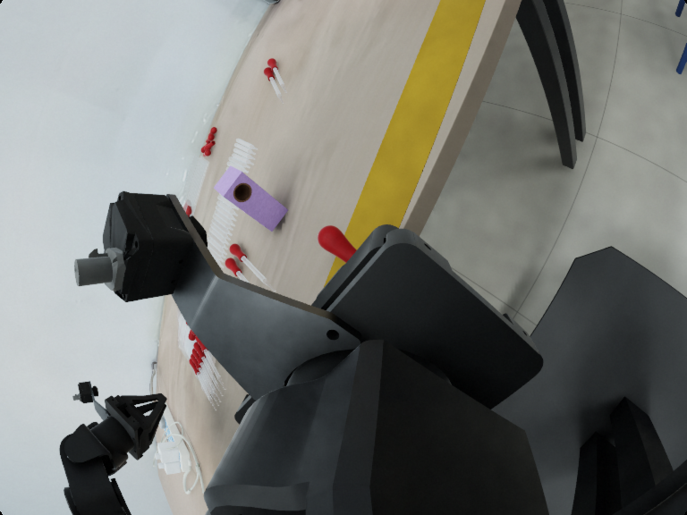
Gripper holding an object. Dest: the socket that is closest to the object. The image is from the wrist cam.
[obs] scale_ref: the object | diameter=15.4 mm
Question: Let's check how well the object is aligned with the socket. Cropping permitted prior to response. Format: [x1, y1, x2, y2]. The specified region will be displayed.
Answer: [190, 100, 360, 270]
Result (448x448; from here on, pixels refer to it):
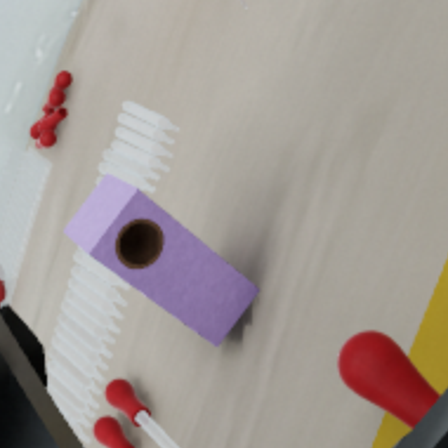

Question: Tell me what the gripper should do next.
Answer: Tilt the object's tail end 20° left and 31° toward the top of the picture, pivoting on its leading end. Shift the object 6 mm left and 6 mm toward the bottom of the picture. Then push it straight in.

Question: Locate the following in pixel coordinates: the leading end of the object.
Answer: x=345, y=342

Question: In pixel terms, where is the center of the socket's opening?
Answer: x=139, y=244

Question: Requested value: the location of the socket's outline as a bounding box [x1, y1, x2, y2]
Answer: [119, 222, 160, 265]

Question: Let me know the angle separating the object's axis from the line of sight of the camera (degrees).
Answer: 78°

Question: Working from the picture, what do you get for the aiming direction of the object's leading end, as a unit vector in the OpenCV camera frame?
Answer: [-0.75, -0.65, 0.08]

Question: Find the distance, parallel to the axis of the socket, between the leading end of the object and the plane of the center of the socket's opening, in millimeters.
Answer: 128 mm

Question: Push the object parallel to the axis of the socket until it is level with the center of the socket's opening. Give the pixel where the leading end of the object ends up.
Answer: x=153, y=224

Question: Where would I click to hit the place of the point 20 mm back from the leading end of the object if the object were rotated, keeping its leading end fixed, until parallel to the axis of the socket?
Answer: x=396, y=373

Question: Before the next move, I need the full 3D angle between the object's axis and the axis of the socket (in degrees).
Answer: 38°
